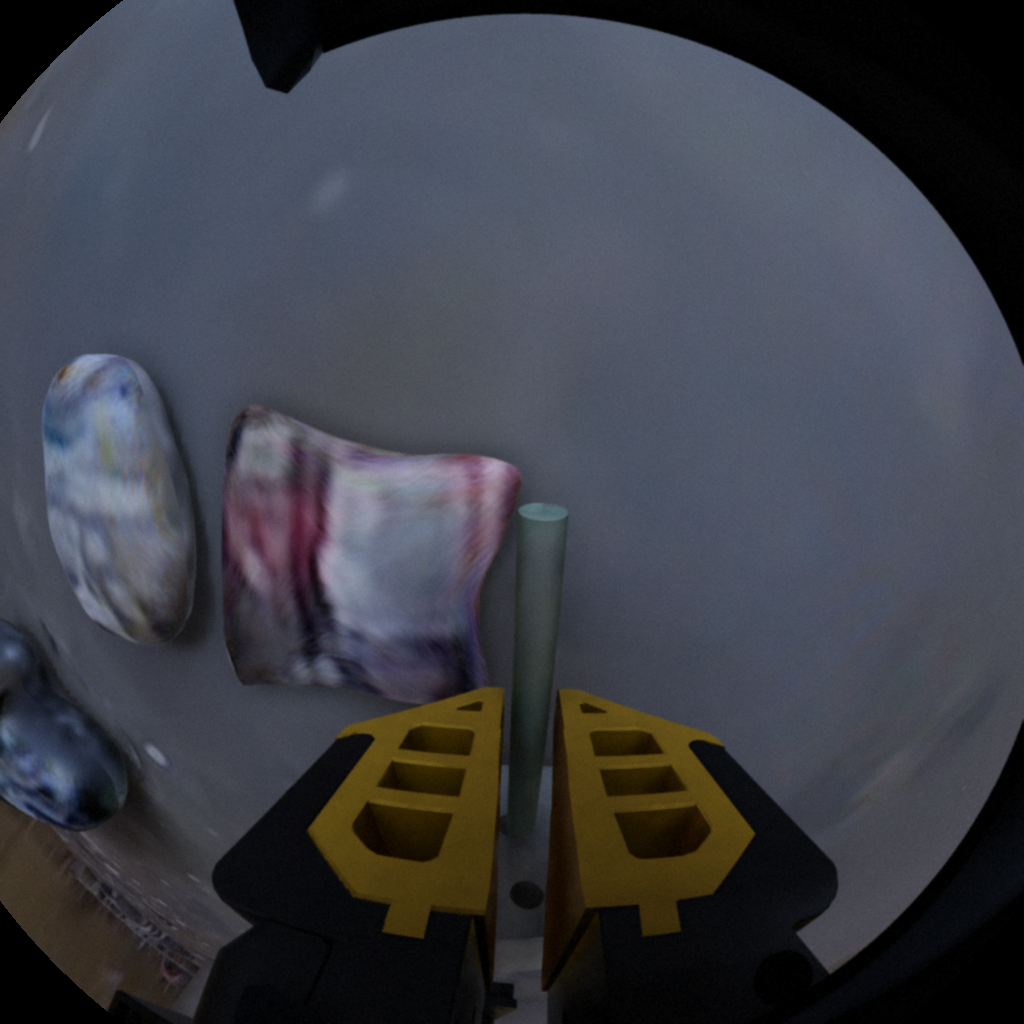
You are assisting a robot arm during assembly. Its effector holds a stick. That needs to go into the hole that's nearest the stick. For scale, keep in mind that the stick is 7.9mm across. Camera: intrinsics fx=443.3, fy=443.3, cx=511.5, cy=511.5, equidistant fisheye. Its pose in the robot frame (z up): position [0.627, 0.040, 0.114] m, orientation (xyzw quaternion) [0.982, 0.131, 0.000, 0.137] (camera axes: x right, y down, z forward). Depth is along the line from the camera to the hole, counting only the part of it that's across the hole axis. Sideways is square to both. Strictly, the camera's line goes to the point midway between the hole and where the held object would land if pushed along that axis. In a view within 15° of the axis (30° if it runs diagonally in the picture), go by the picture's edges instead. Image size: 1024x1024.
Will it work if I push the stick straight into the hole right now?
Not yet. Tilt the stick's rear end 10° to the right and 10° away from the viewer, pivoting on its leading end. Move the stick 2.3 mm to the left and 5.6 mm away from the viewer. Then push it straight in.
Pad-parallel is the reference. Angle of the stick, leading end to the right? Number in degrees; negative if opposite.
0
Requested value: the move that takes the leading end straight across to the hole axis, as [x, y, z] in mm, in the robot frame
[-0.2, 0.0, -6.1]
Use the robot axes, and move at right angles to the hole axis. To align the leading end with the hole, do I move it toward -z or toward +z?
-z
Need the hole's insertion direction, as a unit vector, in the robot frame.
[0.00, -1.00, 0.00]
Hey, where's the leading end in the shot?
(520, 825)
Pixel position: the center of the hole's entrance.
(512, 825)
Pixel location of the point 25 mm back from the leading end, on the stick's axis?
(524, 780)
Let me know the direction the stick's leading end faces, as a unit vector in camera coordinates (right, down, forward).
[-0.03, 0.93, 0.36]
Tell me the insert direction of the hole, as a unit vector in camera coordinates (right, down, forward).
[-0.26, 0.93, 0.27]
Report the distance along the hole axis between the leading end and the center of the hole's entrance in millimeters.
9.6 mm
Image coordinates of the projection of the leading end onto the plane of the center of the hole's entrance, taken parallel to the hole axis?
(512, 841)
